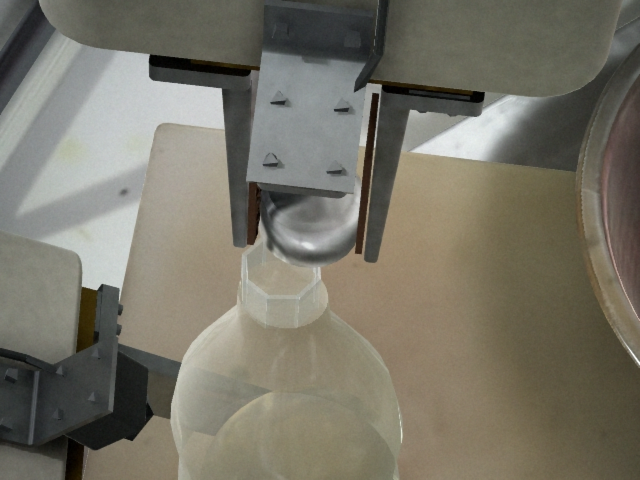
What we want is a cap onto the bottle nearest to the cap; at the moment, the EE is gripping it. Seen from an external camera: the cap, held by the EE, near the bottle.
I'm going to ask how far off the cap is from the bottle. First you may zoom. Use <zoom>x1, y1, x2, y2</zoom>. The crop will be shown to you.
<zoom>170, 140, 400, 370</zoom>
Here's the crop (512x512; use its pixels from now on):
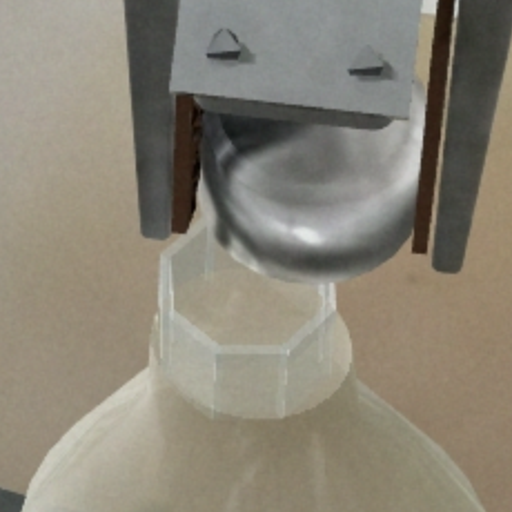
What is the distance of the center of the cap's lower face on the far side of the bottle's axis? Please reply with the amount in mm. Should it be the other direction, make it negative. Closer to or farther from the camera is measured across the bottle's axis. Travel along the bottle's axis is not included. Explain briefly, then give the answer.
Lower end at (309, 191), bottle at (247, 280)
Gap along the axis ≈ 3.9 mm
Pushed straight on, it lands at (308, 208)
Its miss has a component of 75.3 px away from the camera
Scale that way ≈ 6.19 px/mm
Offset = 75.3 / 6.19 = 12.2 mm
Answer: +12.2
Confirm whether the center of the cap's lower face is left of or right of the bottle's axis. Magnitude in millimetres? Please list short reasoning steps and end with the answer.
Lower end at (309, 191), bottle at (247, 280)
Gap along the axis ≈ 3.9 mm
Pushed straight on, it lands at (308, 208)
Its miss has a component of 57.5 px right
Scale that way ≈ 7.5 px/mm
Offset = 57.5 / 7.5 = 7.7 mm
Answer: right, 7.7 mm
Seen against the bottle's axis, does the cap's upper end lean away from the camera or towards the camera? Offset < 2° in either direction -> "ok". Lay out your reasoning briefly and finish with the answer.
If it were straight, the cap would be seen about 35° from end-on
It's seen about 35° from end-on
Its upper end leans 35 - 35 = 0°
Answer: ok
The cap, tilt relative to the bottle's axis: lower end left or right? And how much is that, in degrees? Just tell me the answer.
left, 1°
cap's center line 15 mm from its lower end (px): (314, 125)
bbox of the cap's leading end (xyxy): [197, 101, 421, 284]
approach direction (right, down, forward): [-0.04, 0.57, 0.82]
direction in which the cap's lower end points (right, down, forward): [-0.05, 0.57, 0.82]
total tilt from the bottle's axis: 1°
